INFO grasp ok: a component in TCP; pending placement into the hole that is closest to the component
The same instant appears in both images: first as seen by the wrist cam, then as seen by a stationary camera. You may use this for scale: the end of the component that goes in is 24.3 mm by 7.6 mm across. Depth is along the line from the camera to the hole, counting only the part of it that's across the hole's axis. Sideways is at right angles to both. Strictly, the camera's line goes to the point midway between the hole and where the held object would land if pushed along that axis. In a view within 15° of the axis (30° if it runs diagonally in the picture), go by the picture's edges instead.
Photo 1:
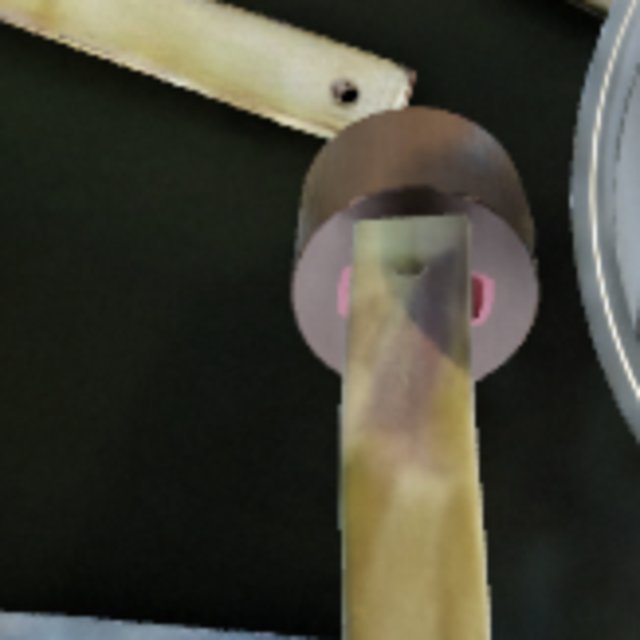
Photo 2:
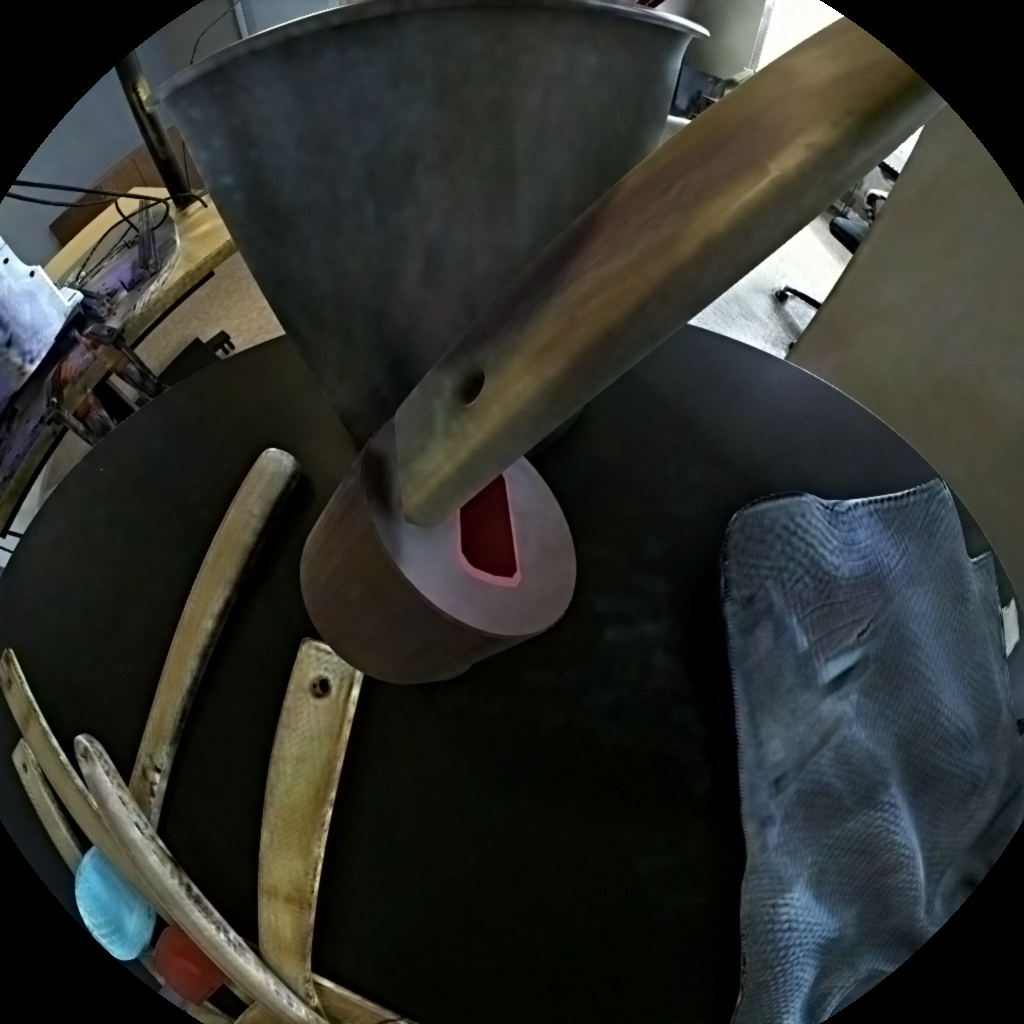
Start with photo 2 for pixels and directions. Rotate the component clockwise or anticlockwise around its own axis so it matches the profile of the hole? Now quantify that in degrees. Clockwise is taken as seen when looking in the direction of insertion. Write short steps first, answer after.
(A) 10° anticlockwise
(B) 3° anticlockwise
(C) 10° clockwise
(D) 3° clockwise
Across its leading end, its midline runs from (393, 465) to (426, 473)
Matched to the hole, that would run from (393, 462) to (427, 476)
So it's rolled about 10° anticlockwise
Answer: C

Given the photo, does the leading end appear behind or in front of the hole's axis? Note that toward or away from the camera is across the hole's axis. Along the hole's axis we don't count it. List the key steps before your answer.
Photo 2: leading end at (410, 469), hole at (485, 509)
Photo 1: leading end at (412, 227), hole at (415, 296)
Let g be the gap along the axis, d the offset away from photo 2's camera, and s the offset downward in photo 2
s ≈ -14.8 mm
In photo 2 it looks -5.4 mm out along the axis: 0.79 g + 0.61 d + 0.07 s = -5.4
In photo 1 it looks -0.2 mm across the axis (right is positive): 0.74 d - 0.67 s = -0.2
Solving: g = 5.0 mm, d = -13.7 mm
Answer: in front

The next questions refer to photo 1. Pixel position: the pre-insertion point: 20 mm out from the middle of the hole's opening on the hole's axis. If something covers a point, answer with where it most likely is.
(417, 350)

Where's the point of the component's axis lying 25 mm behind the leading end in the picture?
(413, 292)

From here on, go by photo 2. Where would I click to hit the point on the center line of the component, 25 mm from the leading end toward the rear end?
(505, 364)

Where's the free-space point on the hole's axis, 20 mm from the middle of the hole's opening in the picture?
(555, 451)

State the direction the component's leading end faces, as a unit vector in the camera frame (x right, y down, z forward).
[-0.64, 0.50, 0.58]

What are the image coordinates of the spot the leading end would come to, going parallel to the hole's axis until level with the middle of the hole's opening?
(396, 486)

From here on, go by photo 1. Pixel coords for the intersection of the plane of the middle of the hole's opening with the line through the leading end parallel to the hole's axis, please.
(411, 215)

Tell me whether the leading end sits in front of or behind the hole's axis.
in front

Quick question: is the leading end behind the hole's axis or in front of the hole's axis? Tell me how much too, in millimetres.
20.2 mm in front
